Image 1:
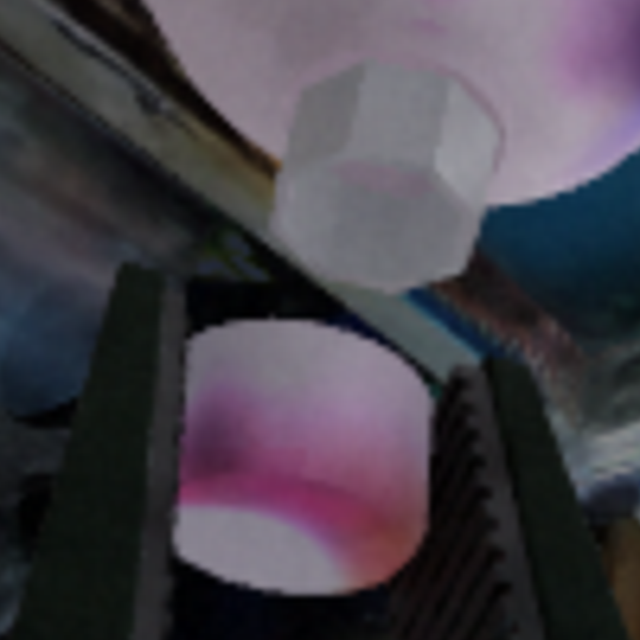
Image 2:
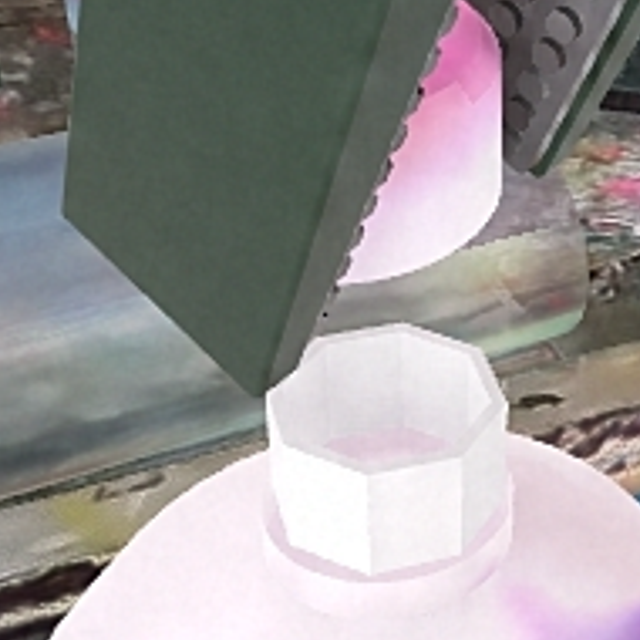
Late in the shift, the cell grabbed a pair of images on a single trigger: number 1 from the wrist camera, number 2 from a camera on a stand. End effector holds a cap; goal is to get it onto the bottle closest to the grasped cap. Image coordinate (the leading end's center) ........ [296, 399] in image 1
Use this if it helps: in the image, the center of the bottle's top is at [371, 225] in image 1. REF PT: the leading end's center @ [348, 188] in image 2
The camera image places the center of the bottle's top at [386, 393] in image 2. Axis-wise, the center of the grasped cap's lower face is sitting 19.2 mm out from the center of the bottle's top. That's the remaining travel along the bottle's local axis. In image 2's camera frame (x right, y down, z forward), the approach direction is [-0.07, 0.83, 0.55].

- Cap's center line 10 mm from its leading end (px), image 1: [285, 485]
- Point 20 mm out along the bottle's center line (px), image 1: [335, 384]
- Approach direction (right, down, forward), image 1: [0.24, -0.85, 0.46]
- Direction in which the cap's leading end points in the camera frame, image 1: [0.14, -0.86, 0.49]
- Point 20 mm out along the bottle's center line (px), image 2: [382, 215]
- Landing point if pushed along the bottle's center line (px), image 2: [354, 356]
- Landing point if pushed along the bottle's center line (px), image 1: [332, 251]
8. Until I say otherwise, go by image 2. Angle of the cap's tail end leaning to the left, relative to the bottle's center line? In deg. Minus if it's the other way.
+2
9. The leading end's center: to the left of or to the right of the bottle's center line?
Left
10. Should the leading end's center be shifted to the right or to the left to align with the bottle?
Right
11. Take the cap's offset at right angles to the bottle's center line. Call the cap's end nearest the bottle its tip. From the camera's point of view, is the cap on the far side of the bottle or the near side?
The far side
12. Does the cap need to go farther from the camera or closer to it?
Closer to the camera, by 5.9 mm.
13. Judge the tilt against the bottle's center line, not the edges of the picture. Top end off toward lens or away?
toward
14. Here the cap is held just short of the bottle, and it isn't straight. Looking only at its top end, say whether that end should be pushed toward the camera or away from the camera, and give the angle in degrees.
Away from the camera, 5°
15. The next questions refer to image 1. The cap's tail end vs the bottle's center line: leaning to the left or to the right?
Right
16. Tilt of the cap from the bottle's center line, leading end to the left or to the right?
Left
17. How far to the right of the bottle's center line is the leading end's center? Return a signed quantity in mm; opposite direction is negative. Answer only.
-3.4
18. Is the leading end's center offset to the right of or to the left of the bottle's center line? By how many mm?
Left, 3.4 mm
